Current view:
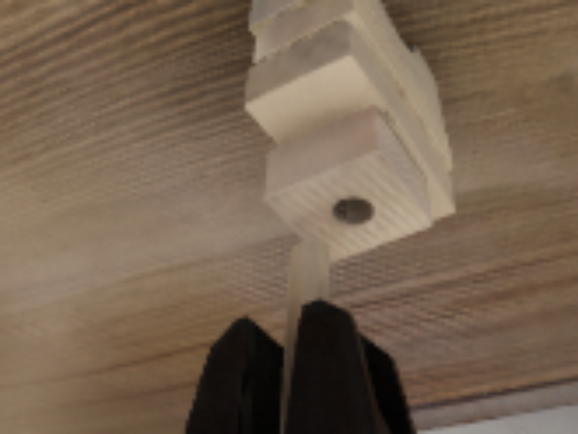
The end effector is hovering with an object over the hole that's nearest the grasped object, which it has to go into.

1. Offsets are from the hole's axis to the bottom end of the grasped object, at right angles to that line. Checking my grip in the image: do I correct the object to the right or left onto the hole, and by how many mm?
Right, 10.3 mm

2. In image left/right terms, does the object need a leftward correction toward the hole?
No

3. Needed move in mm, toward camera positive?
6.9 mm

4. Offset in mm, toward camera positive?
-6.9 mm
